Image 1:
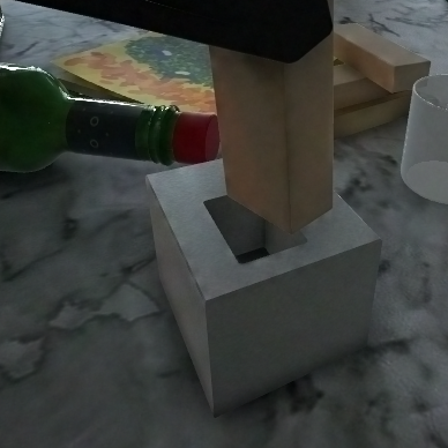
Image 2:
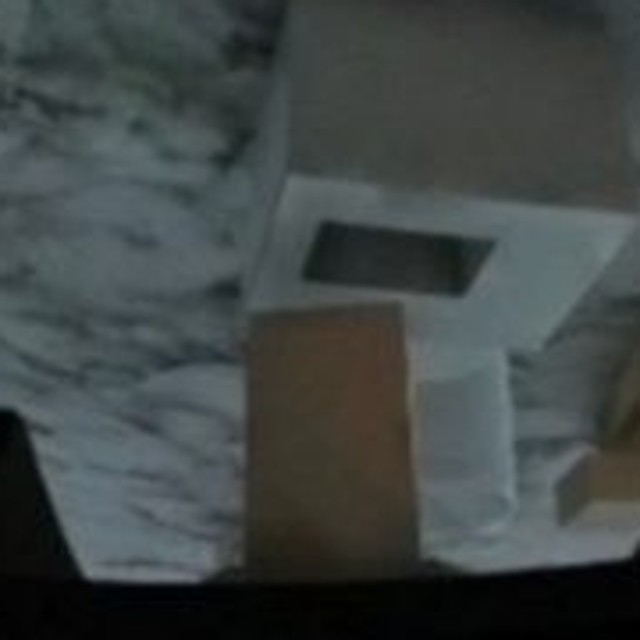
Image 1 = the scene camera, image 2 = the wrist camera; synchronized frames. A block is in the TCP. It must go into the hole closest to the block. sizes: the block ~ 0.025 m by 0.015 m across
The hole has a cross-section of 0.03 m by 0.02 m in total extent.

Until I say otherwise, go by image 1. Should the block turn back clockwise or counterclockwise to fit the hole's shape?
clockwise
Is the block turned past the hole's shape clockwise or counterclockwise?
counterclockwise
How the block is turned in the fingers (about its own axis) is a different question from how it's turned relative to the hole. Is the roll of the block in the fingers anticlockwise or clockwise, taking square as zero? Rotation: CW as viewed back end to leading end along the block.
anticlockwise
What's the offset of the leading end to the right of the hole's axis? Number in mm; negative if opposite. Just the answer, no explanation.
6.9
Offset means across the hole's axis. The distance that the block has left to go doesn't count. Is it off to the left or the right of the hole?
right
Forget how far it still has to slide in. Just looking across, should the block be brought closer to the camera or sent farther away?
farther away
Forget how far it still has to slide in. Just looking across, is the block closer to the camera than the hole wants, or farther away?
closer
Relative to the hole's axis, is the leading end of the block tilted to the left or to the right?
right
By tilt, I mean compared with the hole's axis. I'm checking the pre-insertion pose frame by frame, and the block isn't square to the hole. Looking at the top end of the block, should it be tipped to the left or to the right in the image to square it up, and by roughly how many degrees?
To the right, about 4°
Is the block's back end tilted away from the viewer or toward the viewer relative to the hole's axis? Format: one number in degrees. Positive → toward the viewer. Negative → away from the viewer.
-1
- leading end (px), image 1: [279, 202]
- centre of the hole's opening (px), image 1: [253, 220]
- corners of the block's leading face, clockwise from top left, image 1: [225, 196], [268, 173], [334, 209], [291, 237]
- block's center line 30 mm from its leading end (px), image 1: [272, 95]
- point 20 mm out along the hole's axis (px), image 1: [252, 160]
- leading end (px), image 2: [329, 327]
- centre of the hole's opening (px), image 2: [396, 261]
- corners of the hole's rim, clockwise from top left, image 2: [321, 220], [498, 240], [463, 298], [299, 280]
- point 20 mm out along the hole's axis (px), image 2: [397, 366]
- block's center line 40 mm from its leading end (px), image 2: [335, 557]
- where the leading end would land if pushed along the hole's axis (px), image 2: [331, 262]
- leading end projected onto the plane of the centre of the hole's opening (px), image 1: [278, 240]
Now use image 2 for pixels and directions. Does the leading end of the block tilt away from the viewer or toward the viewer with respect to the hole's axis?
away
